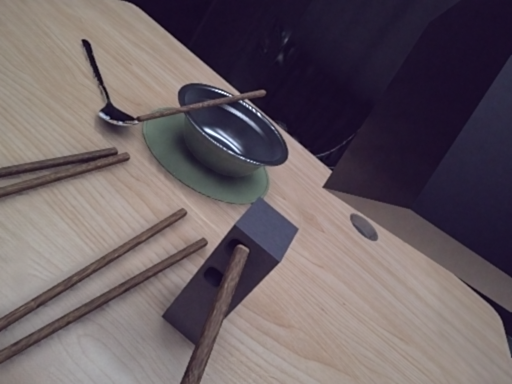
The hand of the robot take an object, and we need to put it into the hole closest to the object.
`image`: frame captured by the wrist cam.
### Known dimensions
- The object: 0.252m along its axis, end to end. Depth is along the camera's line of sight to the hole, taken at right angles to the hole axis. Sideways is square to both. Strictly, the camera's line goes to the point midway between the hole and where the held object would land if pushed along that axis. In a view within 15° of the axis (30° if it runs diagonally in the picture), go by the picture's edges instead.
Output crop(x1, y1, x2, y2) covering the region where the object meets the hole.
crop(190, 200, 290, 300)
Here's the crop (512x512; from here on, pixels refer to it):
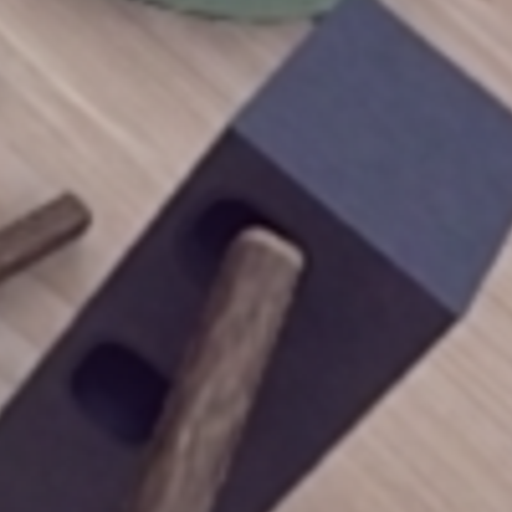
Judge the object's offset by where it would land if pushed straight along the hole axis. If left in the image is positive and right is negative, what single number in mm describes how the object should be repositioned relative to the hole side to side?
+2.2 mm
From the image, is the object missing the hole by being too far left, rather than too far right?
No
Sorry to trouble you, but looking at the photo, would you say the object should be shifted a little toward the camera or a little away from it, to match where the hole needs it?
away
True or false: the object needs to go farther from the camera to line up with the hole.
True
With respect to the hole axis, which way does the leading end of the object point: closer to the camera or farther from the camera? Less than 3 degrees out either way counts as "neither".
Closer
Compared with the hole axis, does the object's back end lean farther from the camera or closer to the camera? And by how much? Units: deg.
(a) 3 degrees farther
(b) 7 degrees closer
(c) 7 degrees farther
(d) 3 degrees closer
c
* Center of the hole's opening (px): (240, 254)
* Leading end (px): (265, 255)
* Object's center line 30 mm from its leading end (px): (174, 485)
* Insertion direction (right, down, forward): [0.35, -0.37, 0.86]
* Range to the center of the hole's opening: 20.4 cm
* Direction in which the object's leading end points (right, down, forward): [0.24, -0.57, 0.79]
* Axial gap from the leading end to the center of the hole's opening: 5.8 mm
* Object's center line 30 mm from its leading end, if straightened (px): (135, 425)
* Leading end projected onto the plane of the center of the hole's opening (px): (286, 227)
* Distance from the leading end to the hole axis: 7.1 mm
